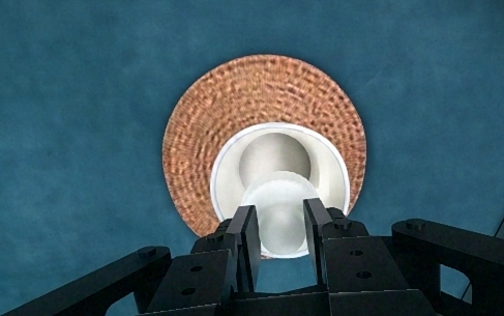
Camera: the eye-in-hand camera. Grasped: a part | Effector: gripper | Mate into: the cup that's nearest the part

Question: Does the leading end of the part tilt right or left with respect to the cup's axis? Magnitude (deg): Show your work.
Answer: Leading end at (280, 208)
30 mm back along its center line: (282, 237)
If it were straight, that would be at (285, 228)
The difference has a component of 3.1 px left
At about 2.48 px/mm, that's 3.1 / 2.48 = 1.2 mm
Its rear end leans asin(1.2 / 30) = 2° that way, so its leading end points right
=> Right, 2 degrees

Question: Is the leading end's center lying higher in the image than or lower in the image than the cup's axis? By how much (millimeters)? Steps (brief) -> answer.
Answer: Leading end at (280, 208), cup at (279, 194)
Gap along the axis ≈ 11.5 mm
Pushed straight in, it lands at (279, 202)
Its miss has a component of 8.5 px toward the bottom of the picture
Scale that way ≈ 1.87 px/mm
Offset = 8.5 / 1.87 = 4.5 mm
=> Lower, 4.5 mm

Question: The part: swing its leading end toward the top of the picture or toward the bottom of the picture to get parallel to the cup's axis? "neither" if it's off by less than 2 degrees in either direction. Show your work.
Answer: Leading end at (280, 208)
30 mm back along its center line: (282, 237)
If it were straight, that would be at (285, 228)
The difference has a component of 8.8 px toward the bottom of the picture
At about 2.35 px/mm, that's 8.8 / 2.35 = 3.7 mm
Its rear end leans asin(3.7 / 30) = 7° that way, so its leading end points toward the top of the picture
=> Down

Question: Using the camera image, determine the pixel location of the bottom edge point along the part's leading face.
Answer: (280, 243)

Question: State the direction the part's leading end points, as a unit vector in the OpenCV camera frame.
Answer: [0.01, -0.37, 0.93]
